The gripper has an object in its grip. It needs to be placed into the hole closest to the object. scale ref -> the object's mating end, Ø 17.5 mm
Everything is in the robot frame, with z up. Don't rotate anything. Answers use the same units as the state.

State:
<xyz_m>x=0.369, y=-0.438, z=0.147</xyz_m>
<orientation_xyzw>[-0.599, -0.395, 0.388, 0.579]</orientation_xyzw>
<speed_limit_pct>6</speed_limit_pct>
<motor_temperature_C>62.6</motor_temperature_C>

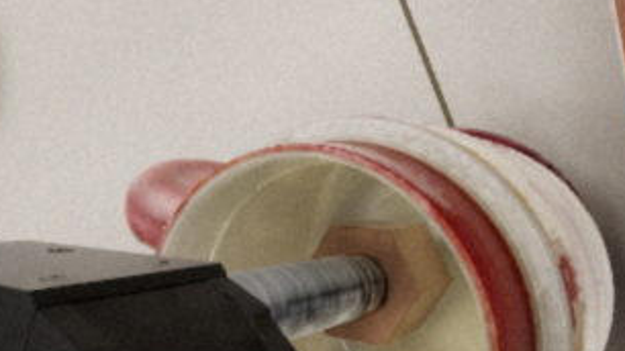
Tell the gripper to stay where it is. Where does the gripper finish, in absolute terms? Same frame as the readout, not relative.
x=0.369, y=-0.438, z=0.147
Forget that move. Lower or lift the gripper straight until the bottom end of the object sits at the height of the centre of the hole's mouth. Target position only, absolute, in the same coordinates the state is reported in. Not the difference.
x=0.369, y=-0.438, z=0.146
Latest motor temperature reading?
62.6 C
